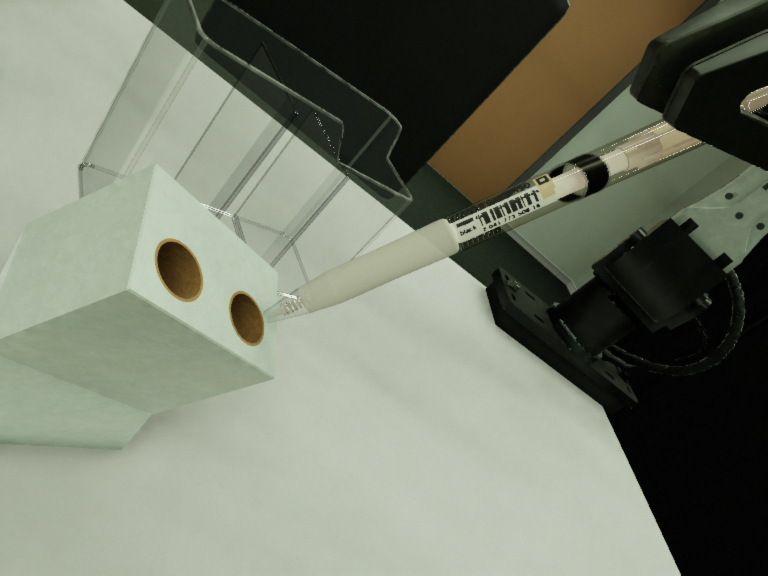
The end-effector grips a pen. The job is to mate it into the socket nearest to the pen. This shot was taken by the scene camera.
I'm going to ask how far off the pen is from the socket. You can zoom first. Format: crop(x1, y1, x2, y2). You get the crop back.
crop(200, 220, 410, 430)
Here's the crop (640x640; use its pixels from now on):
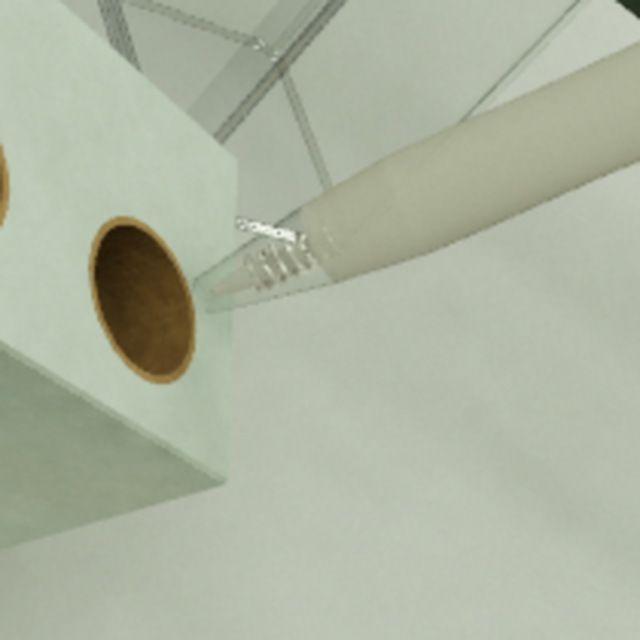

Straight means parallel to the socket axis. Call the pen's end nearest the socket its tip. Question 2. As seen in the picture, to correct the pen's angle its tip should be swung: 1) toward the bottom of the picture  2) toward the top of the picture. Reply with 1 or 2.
2

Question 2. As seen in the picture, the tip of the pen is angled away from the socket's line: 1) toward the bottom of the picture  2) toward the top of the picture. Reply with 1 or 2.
1

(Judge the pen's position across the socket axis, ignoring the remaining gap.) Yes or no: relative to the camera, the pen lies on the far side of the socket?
Yes

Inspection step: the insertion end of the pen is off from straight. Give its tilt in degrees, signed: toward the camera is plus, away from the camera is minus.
14°

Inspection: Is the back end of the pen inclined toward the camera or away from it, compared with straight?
The back end is inclined 14° away from the camera.

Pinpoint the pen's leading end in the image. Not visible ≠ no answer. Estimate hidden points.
(200, 297)

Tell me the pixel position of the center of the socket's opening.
(144, 299)

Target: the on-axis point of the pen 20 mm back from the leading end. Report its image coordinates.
(397, 209)

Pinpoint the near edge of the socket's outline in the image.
(101, 313)

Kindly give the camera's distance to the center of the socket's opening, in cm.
14.7 cm

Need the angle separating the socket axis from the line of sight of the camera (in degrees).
58°

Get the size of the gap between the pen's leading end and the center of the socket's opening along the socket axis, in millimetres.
2.8 mm

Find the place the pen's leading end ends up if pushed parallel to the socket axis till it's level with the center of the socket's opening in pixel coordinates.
(174, 306)

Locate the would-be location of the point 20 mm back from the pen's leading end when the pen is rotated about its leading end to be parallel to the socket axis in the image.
(391, 233)

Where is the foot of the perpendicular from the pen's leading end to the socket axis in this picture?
(171, 290)

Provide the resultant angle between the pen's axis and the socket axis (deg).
15°
